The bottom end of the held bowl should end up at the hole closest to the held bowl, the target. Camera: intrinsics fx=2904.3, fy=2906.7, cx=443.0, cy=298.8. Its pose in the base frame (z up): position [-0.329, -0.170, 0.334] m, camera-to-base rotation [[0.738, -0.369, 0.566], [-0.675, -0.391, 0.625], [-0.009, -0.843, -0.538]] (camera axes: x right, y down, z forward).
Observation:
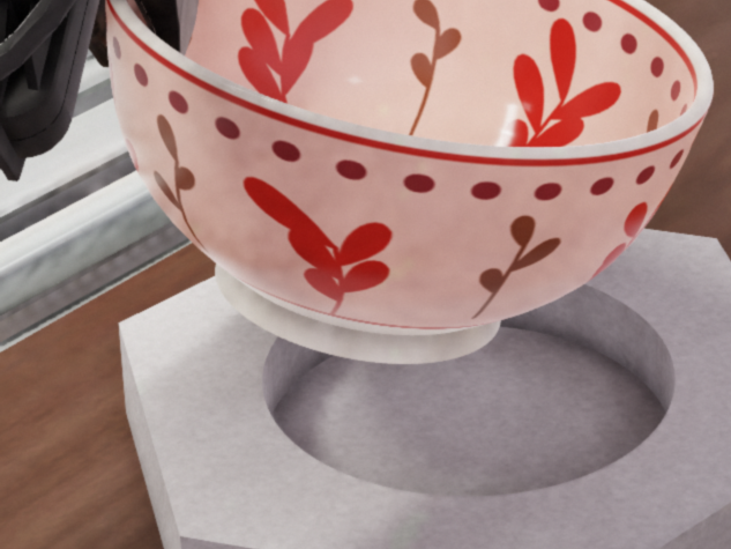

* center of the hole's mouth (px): [468, 373]
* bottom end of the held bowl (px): [358, 292]
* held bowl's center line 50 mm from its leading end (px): [406, 51]
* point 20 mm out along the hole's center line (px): [468, 285]
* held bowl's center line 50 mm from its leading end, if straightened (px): [351, 59]
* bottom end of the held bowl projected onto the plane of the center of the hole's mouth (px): [360, 357]

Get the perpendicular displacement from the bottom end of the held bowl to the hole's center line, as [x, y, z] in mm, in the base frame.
[11.5, -18.3, 0.0]

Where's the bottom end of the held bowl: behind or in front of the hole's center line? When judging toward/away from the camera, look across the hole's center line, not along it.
behind

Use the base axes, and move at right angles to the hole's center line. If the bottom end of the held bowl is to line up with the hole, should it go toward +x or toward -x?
+x

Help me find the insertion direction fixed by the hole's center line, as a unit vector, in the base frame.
[0.00, 0.00, -1.00]

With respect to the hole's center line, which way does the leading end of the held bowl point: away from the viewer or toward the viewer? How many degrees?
toward, 6°

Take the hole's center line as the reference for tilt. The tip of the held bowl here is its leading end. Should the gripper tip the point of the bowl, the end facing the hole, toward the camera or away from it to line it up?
Away from it

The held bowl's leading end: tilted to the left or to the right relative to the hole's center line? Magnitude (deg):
left, 12°

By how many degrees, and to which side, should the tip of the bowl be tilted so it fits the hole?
12° to the right
